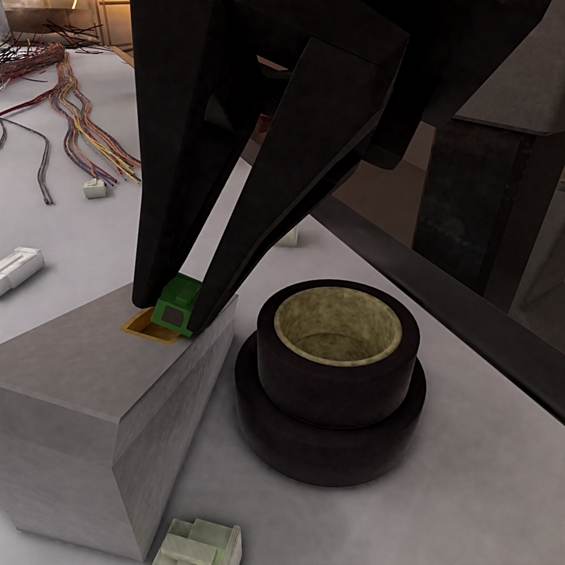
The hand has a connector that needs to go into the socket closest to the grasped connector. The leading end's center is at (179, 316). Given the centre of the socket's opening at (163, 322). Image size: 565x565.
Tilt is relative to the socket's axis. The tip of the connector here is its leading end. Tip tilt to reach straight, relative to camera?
4.9° toward the camera.
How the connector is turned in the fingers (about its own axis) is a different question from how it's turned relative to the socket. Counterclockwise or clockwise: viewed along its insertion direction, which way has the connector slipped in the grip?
It has slipped counterclockwise in the grip.
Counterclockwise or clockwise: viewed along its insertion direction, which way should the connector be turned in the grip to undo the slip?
It should be turned clockwise in the grip.
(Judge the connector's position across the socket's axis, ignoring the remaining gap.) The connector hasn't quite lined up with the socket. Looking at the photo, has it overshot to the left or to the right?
It has overshot to the right.
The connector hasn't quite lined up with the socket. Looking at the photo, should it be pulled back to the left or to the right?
It should be pulled back to the left.
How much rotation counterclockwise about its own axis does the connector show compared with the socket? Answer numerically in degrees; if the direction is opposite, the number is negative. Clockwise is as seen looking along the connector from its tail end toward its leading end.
6.6
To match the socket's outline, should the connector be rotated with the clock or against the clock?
with
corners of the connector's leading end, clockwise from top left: (168, 296), (208, 312), (192, 340), (146, 321)
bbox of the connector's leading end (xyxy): [146, 296, 208, 340]
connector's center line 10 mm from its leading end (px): (190, 288)
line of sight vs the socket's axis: 66.5°
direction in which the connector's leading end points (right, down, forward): [-0.40, 0.87, 0.30]
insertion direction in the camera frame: [-0.24, 0.94, 0.26]
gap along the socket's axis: 2.3 mm
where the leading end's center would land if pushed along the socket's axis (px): (178, 323)
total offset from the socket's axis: 4.5 mm
